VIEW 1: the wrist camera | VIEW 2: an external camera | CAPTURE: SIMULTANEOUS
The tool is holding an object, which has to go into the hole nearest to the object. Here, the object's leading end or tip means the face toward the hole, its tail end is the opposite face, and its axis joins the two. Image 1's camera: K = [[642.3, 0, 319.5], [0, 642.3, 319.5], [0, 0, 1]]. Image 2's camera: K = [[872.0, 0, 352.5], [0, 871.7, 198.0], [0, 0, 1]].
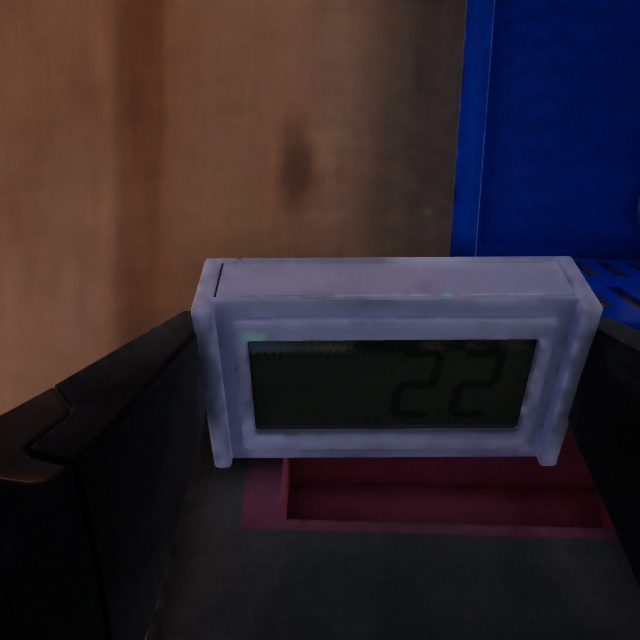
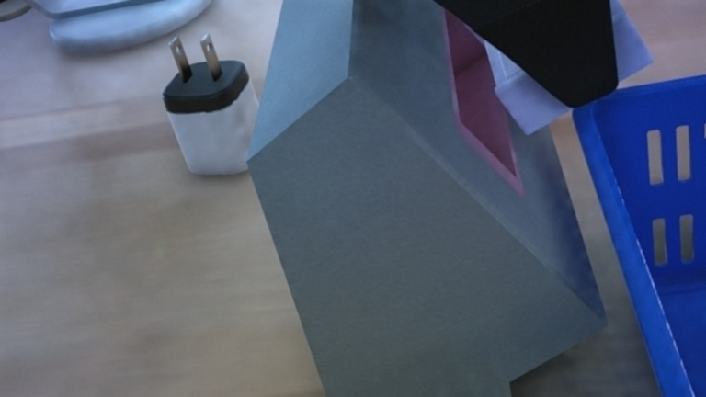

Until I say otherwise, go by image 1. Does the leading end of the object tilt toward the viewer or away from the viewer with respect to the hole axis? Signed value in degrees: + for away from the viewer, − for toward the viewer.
-6
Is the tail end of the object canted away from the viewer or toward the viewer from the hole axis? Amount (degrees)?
6 degrees away
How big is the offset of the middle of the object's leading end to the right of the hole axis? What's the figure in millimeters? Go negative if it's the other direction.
-14.7
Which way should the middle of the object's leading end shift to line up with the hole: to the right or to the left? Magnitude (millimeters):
14.7 mm right
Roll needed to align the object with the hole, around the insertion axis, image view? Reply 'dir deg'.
cw 2
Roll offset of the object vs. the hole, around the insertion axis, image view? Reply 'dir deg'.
ccw 2
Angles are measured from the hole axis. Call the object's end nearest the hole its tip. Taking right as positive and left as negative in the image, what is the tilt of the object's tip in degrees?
2°
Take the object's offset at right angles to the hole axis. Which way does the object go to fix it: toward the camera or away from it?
Toward the camera, 1.1 mm.
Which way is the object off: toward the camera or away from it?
Away from the camera, 1.1 mm.
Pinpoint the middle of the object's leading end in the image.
(381, 437)
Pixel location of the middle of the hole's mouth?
(460, 473)
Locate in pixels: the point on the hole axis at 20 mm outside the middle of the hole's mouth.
(479, 399)
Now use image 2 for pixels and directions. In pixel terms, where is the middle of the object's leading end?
(494, 57)
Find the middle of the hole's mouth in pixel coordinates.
(476, 81)
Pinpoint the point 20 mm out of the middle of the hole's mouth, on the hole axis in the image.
(542, 31)
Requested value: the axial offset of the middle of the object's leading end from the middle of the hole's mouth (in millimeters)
4.0
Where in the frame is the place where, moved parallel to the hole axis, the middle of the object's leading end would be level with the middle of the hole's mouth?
(482, 67)
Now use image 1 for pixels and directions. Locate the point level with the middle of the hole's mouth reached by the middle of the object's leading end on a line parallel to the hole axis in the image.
(380, 450)
